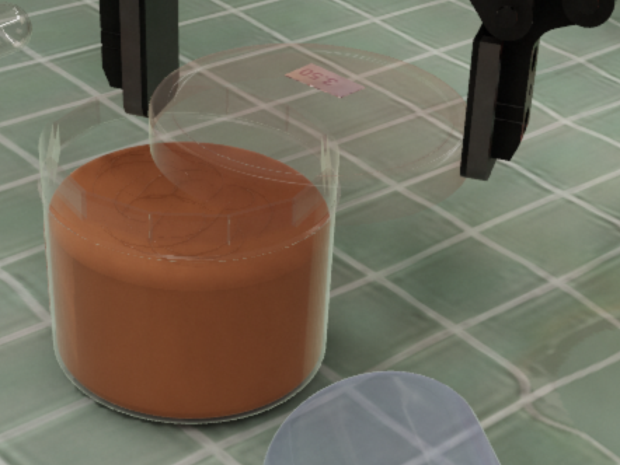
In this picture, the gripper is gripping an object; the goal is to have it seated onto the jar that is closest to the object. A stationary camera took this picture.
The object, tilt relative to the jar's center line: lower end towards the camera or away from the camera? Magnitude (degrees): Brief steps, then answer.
If it were straight, the object would be seen about 62° from end-on
It's seen about 63° from end-on
Its top leans 63 - 62 = 1° away from the camera, so its lower end points towards the camera
Answer: towards, 1 degree

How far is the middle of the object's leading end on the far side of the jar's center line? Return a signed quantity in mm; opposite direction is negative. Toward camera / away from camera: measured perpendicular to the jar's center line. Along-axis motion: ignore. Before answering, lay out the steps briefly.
Lower end at (312, 145), jar at (192, 145)
Gap along the axis ≈ 8.9 mm
Pushed straight on, it lands at (311, 175)
Its miss has a component of 23.9 px towards the camera
Scale that way ≈ 1.81 px/mm
Offset = 23.9 / 1.81 = 13.2 mm
Answer: -13.2

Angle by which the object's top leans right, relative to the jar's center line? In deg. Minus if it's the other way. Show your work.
Lower end at (312, 145)
10 mm back along its center line: (314, 110)
If it were straight, that would be at (314, 110)
The difference has a component of 0.6 px left
At about 3.95 px/mm, that's 0.6 / 3.95 = 0.2 mm
Its top leans asin(0.2 / 10) = 1° that way, so its lower end points right
Answer: -1

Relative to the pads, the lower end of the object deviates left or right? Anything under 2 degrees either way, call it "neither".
neither

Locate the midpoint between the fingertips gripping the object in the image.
(313, 148)

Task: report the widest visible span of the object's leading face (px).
322 px

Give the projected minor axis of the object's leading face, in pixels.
147 px

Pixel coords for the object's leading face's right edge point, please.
(470, 151)

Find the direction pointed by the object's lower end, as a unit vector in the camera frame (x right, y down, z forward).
[-0.10, 0.79, 0.60]

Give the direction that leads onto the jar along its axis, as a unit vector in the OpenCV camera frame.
[-0.12, 0.79, 0.60]

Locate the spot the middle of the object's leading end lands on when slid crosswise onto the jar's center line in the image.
(192, 115)
